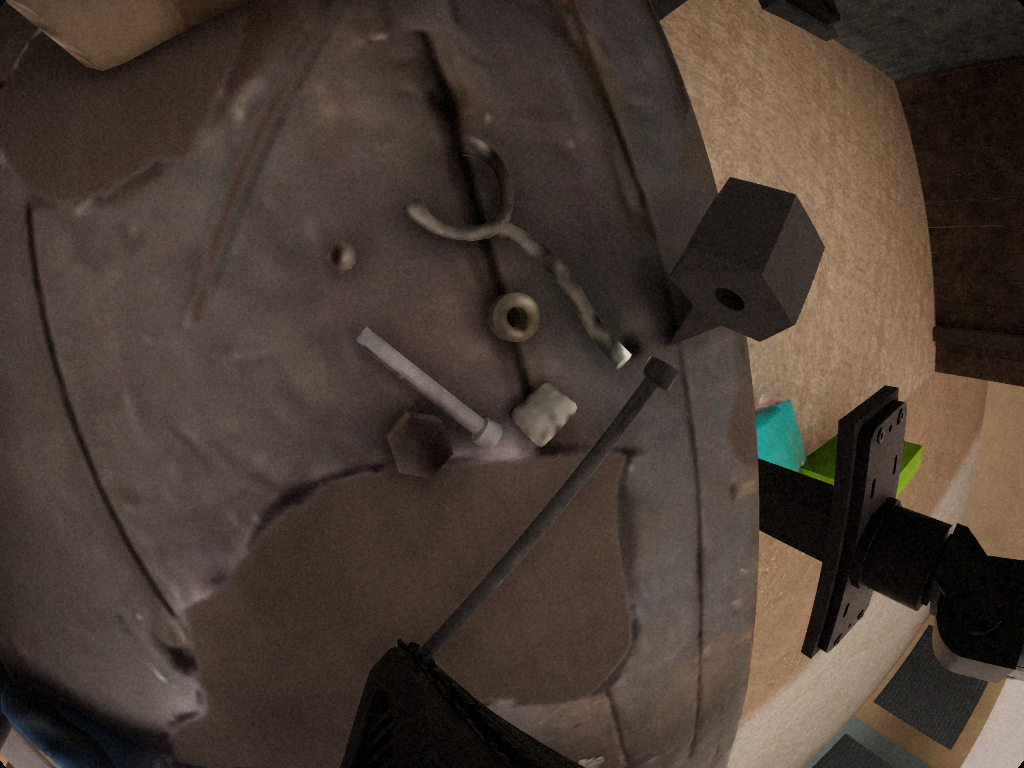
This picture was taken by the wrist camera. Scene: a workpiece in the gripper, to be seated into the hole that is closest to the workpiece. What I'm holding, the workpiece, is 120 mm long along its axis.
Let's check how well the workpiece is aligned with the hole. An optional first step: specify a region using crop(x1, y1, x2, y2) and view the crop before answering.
crop(550, 180, 860, 490)
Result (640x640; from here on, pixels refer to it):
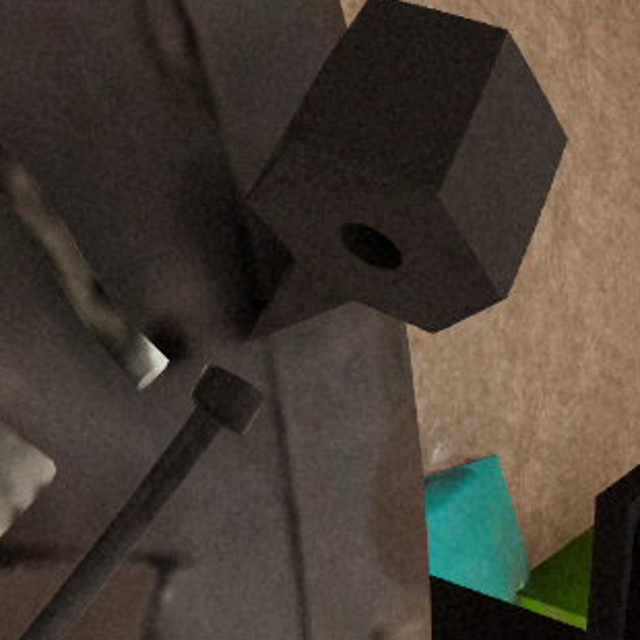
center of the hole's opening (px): (370, 246)
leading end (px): (237, 380)
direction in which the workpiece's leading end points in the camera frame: [0.60, -0.80, -0.03]
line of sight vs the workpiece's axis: 78 degrees
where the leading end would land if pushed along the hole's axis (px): (329, 217)
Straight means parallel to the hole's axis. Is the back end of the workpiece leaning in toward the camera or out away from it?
away
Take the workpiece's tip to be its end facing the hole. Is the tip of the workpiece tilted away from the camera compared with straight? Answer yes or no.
no
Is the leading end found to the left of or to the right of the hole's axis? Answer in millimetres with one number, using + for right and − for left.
-5.9
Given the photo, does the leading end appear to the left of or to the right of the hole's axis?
left
